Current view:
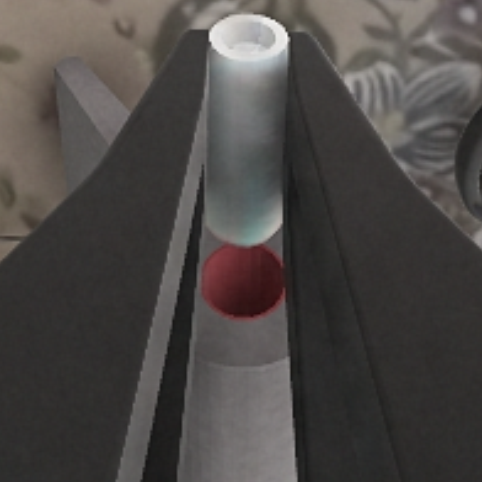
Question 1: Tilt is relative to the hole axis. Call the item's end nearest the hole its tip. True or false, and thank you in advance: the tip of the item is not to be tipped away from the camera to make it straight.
False
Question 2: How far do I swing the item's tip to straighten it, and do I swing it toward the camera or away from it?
3°, away from the camera
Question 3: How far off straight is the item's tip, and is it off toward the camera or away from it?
3°, toward the camera
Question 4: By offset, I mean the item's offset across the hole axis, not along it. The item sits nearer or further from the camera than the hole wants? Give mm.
Nearer, 3.9 mm.
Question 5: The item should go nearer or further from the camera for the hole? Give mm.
Further, 3.9 mm.
